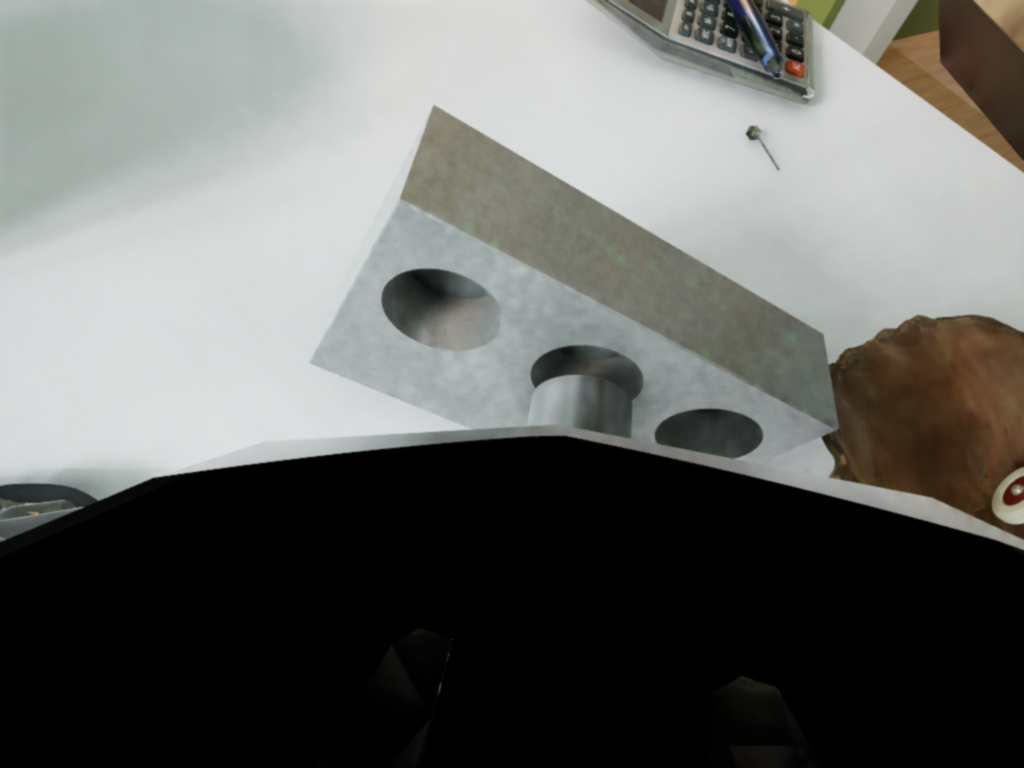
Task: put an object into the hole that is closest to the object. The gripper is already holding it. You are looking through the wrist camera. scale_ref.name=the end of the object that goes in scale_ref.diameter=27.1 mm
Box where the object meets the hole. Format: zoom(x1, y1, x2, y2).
zoom(480, 230, 720, 470)
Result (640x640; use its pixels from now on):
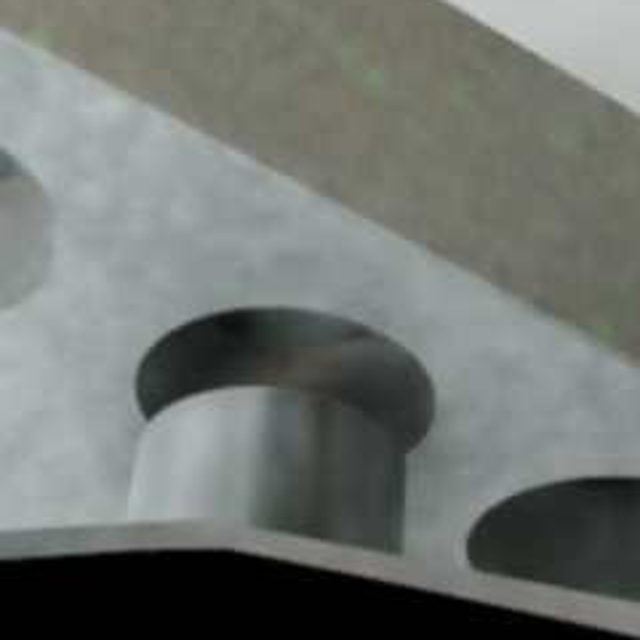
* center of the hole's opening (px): [283, 400]
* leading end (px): [271, 457]
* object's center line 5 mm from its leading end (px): [267, 500]
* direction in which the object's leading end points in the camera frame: [0.15, -0.83, 0.53]
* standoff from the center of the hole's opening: 1.8 mm
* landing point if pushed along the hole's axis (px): [273, 442]

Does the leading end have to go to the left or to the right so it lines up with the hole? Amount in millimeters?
right, 0.6 mm

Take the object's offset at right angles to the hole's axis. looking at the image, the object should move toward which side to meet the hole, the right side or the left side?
the right side

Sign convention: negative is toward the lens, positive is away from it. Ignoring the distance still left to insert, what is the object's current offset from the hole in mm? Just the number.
7.5

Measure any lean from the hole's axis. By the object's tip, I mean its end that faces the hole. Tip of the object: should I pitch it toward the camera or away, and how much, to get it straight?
Away, 2°

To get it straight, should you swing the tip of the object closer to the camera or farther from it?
farther

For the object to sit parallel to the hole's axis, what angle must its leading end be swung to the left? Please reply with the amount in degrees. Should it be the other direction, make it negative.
1
